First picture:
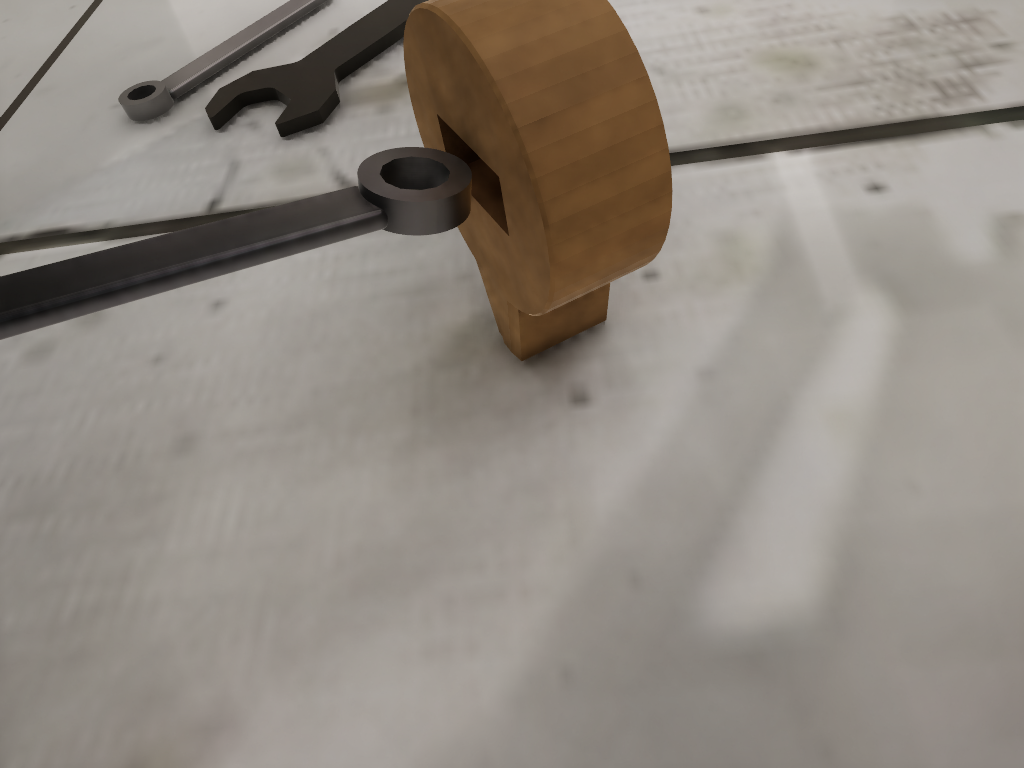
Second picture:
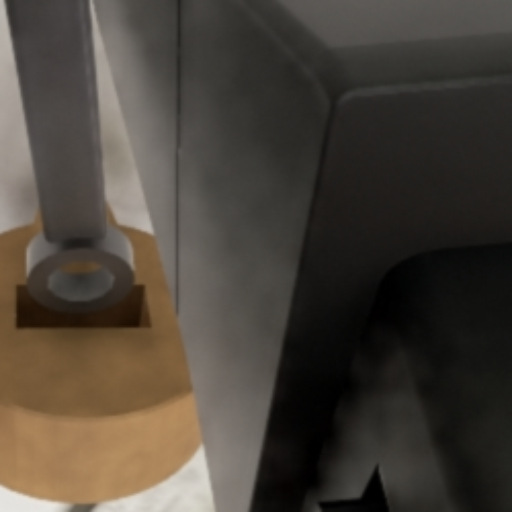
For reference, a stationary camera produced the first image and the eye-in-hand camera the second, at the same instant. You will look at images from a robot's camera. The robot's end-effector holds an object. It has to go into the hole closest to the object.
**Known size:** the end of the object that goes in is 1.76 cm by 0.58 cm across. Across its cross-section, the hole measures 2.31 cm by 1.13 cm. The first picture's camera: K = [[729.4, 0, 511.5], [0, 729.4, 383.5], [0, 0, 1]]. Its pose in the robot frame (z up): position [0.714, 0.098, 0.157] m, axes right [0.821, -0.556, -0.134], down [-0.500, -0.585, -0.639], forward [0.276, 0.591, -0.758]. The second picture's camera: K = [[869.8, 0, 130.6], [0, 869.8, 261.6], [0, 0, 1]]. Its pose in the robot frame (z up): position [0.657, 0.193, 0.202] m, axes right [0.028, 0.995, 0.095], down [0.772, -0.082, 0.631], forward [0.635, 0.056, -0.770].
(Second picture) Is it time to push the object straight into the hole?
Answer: Not yet. Swing the object's back end 7° to the right and 14° away from the viewer, pivoting on its leading end. Then guide it straight in.
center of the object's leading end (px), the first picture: (462, 176)
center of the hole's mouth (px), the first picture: (472, 173)
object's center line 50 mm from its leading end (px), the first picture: (145, 264)
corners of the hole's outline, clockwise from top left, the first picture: (436, 113), (499, 176), (509, 236), (450, 171)
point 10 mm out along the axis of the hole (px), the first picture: (417, 196)
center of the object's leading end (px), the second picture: (84, 298)
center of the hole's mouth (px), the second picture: (82, 305)
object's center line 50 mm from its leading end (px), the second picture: (51, 73)
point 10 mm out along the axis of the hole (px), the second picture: (85, 261)
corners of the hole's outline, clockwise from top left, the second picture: (15, 284), (144, 284), (151, 327), (15, 328)
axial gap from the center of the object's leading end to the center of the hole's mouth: 1.7 mm
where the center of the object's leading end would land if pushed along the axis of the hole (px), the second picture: (83, 306)
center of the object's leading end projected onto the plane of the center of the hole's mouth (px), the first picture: (471, 173)
